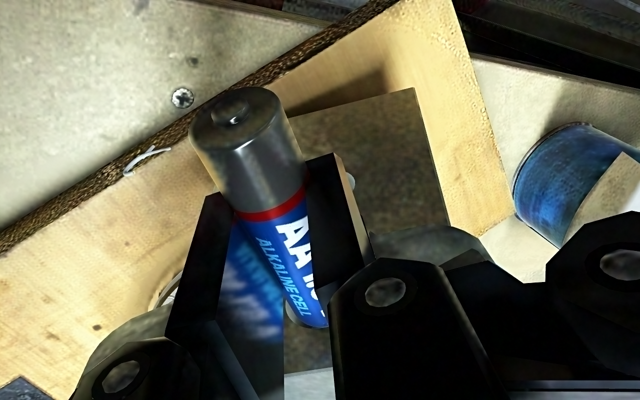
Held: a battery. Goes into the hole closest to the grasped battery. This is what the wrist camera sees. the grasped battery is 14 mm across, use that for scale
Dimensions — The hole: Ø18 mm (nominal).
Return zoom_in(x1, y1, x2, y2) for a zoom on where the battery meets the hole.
zoom_in(180, 40, 540, 400)
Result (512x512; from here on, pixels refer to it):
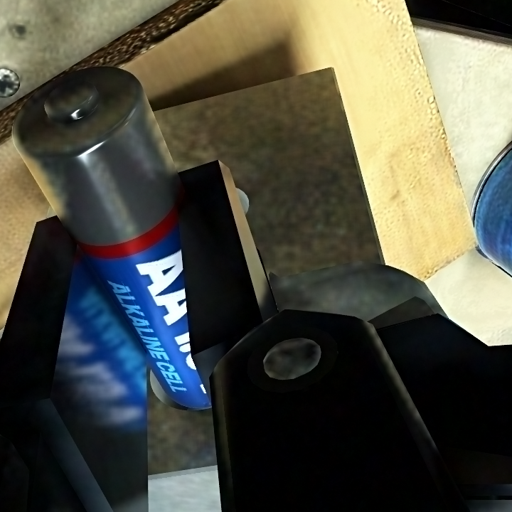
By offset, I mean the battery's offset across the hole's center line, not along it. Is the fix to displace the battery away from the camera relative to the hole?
Yes
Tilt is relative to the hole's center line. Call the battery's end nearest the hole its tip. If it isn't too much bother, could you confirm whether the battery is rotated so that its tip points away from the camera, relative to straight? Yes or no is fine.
Yes
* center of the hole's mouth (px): [202, 364]
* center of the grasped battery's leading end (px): [206, 367]
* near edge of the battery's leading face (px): [223, 404]
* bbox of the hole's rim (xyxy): [150, 322, 256, 410]
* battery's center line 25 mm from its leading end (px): [151, 259]
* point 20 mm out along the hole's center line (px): [164, 276]
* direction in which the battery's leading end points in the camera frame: [0.27, 0.66, 0.70]
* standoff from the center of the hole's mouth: 8 mm
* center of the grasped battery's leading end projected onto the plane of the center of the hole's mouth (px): [221, 401]
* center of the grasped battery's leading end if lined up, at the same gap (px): [187, 329]
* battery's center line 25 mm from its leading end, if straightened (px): [150, 240]
